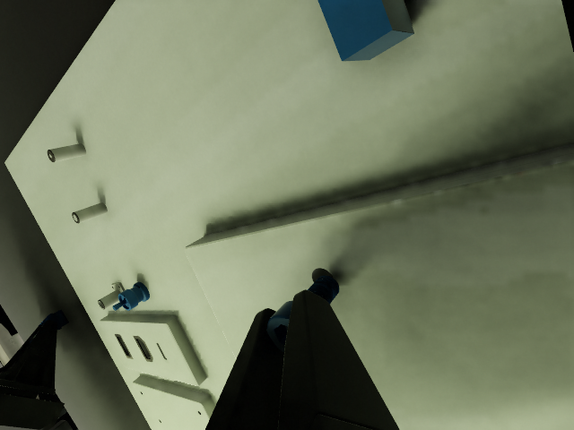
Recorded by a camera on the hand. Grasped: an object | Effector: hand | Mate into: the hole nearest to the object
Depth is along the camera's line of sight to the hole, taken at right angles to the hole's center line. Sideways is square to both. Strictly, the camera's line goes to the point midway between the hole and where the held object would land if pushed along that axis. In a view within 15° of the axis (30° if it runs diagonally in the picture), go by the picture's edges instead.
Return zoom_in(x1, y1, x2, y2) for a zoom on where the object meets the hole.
zoom_in(280, 240, 380, 340)
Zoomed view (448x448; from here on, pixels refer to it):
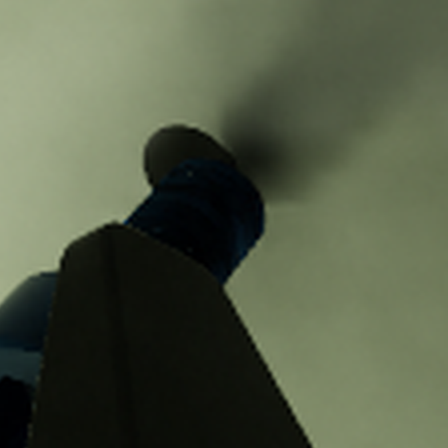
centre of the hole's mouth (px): (192, 177)
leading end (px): (216, 202)
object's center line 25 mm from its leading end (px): (54, 398)
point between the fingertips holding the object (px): (52, 303)
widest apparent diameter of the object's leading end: 111 px
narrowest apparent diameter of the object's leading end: 84 px
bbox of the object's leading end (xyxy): [167, 153, 266, 251]
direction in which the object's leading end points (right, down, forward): [0.51, -0.32, 0.80]
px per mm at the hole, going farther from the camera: 9.0
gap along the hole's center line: 3.5 mm
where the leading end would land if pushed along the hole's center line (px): (236, 179)
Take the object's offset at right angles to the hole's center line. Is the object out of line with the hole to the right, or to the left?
right
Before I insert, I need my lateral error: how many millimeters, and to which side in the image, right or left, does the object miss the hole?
2.7 mm, right
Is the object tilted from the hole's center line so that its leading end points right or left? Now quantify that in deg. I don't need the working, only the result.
left, 1°
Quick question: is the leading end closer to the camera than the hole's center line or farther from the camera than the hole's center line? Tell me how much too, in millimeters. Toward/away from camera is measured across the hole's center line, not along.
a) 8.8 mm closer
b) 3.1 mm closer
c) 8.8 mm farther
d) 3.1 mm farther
b
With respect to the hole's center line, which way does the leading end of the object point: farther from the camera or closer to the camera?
farther
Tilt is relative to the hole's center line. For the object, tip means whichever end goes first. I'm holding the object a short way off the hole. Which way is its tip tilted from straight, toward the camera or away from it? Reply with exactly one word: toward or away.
away
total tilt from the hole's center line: 5°
